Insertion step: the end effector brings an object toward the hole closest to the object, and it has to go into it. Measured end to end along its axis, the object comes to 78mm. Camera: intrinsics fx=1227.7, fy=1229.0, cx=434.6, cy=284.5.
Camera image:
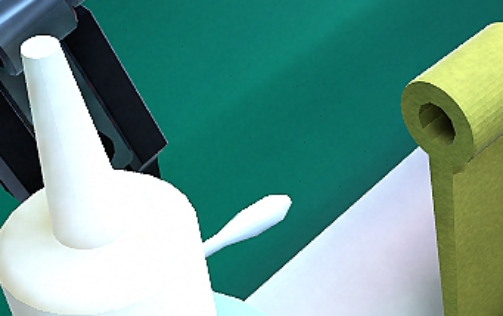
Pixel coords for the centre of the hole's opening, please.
x=436, y=124

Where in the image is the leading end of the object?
x=288, y=200

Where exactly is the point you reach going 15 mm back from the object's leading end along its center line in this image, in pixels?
x=220, y=240

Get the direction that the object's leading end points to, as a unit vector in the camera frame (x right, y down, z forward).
[0.72, -0.50, 0.48]

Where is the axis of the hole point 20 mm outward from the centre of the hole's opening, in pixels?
x=365, y=178

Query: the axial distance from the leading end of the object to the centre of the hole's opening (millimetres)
33 mm

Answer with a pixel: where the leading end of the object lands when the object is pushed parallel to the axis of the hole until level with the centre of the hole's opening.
x=410, y=109

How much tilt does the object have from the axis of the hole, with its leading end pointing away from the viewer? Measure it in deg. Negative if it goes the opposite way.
-3

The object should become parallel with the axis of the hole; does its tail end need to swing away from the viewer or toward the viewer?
toward

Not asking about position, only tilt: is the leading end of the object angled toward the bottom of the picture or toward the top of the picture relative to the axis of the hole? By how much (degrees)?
down, 5°

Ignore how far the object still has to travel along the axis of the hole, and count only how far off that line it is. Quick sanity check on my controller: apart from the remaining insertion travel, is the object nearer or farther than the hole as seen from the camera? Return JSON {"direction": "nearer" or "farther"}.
{"direction": "farther"}

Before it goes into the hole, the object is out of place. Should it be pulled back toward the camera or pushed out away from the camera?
Pulled back
